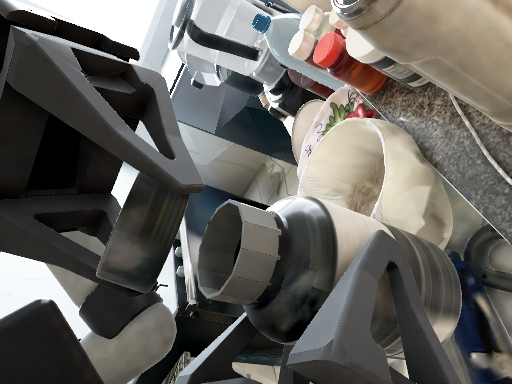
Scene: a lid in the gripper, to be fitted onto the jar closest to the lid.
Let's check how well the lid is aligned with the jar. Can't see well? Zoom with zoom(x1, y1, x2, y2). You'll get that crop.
zoom(100, 150, 280, 330)
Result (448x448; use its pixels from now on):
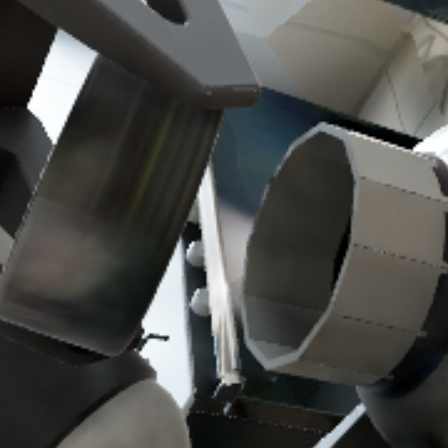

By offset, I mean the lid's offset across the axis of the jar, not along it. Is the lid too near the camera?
No

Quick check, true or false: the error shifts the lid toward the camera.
False

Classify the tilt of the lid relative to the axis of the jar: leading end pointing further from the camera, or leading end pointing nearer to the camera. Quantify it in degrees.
11.4 degrees nearer

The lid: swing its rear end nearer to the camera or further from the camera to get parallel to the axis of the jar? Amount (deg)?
11.4 degrees nearer

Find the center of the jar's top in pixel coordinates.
(293, 242)

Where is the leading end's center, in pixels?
(173, 216)

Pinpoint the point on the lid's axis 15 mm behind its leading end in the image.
(83, 183)

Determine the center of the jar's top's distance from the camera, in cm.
16.5 cm

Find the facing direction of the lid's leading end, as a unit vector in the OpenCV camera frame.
[0.89, 0.38, 0.24]

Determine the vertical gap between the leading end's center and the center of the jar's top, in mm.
18.9

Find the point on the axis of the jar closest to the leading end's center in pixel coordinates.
(184, 215)

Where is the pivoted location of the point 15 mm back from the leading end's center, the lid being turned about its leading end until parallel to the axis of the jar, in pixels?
(81, 193)

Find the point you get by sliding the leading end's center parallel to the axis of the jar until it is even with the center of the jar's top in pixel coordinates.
(280, 242)
